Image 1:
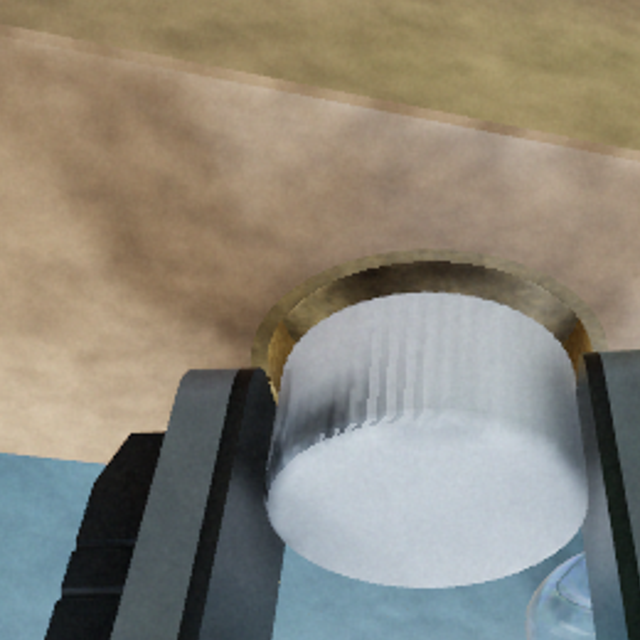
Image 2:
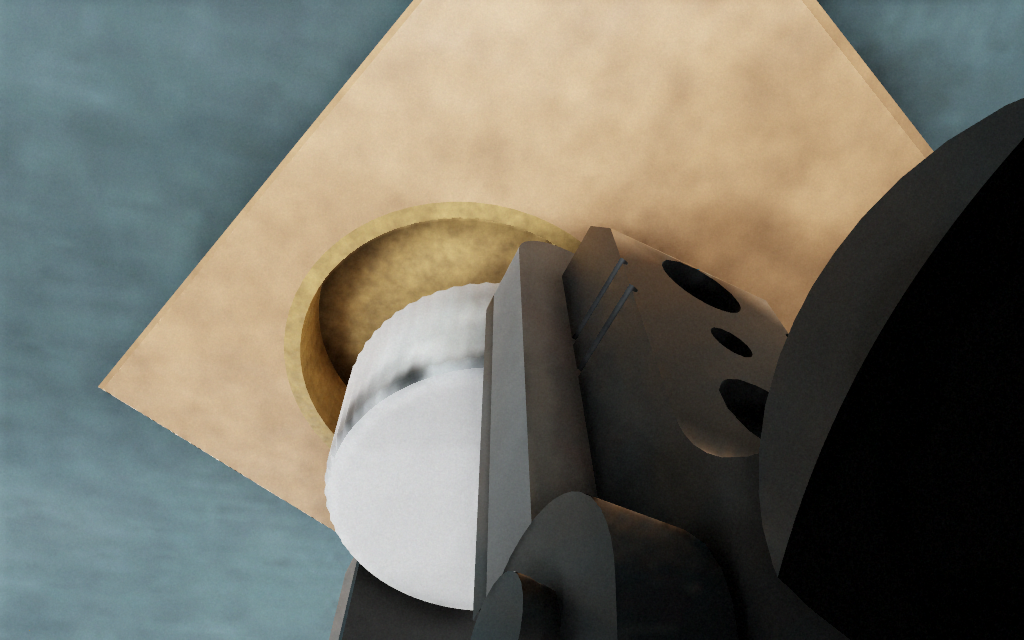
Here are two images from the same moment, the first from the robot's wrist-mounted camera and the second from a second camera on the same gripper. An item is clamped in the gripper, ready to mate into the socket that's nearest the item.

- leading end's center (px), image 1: (429, 382)
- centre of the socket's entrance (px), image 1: (431, 371)
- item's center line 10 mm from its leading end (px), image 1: (428, 462)
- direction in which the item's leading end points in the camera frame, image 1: [-0.02, -0.66, 0.75]
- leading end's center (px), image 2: (492, 402)
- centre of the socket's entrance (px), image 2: (463, 369)
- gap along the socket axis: 4 mm
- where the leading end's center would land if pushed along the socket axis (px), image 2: (492, 381)
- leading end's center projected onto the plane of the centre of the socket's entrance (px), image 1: (429, 351)
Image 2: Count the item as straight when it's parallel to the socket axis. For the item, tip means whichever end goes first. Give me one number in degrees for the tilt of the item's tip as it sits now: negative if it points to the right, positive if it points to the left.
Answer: +1.7°
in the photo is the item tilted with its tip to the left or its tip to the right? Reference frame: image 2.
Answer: left
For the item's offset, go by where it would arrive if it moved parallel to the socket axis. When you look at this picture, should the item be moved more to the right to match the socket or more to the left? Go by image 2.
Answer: left
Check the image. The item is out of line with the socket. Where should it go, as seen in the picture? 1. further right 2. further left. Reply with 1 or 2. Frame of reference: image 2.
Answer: 2
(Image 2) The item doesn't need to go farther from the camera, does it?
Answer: No, it doesn't.
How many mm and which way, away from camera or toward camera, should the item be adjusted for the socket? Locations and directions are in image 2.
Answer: 1 mm toward the camera.
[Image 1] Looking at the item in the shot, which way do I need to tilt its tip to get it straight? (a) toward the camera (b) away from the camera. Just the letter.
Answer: a
